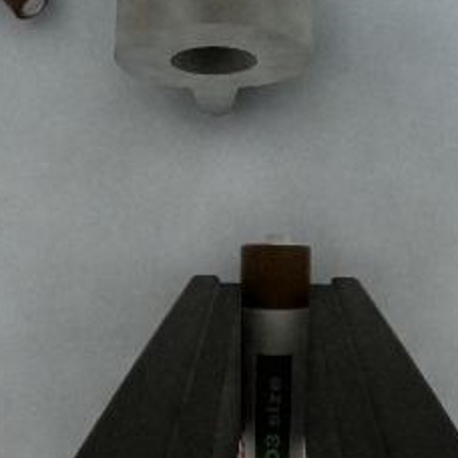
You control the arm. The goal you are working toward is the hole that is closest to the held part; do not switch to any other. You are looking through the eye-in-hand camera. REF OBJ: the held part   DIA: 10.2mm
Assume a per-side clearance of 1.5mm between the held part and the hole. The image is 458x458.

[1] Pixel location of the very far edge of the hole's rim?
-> (216, 74)
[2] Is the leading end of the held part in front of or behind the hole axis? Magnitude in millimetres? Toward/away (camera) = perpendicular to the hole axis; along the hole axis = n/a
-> In front, 3.5 mm
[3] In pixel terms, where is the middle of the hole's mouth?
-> (213, 61)
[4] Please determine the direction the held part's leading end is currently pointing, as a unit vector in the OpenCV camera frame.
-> [0.01, -0.98, -0.19]
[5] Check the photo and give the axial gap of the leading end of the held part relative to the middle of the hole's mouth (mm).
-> 26.8 mm
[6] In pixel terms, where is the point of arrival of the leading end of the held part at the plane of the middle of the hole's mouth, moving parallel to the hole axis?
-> (274, 53)
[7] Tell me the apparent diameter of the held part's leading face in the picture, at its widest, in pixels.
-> 67 px
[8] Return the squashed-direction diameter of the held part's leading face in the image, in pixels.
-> 1 px
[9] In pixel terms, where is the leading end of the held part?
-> (275, 234)
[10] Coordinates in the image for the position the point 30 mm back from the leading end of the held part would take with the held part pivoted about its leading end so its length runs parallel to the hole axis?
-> (274, 434)
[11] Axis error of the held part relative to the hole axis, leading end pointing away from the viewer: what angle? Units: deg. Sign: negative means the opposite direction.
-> -1
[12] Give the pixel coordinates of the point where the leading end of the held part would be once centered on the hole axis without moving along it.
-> (213, 234)
